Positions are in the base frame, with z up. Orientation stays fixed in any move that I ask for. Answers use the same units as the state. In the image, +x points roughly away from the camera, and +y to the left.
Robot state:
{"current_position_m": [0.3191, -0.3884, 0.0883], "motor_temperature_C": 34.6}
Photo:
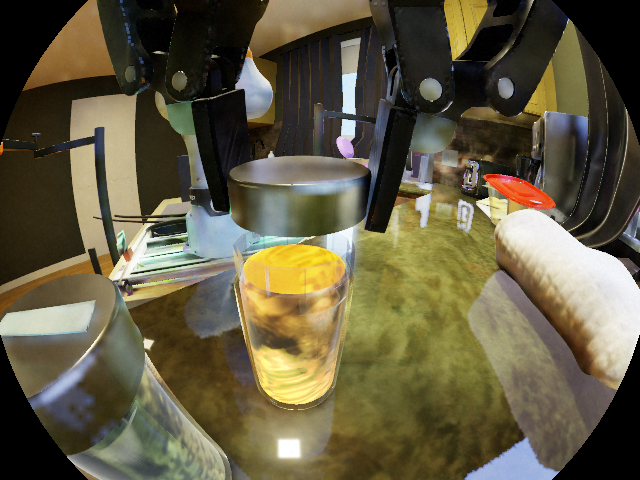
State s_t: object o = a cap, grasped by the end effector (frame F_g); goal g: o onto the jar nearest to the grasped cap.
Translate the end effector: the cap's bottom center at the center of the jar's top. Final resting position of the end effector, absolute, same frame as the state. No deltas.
[0.3145, -0.3872, 0.0773]
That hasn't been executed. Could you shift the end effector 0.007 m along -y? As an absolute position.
[0.3191, -0.3954, 0.0883]
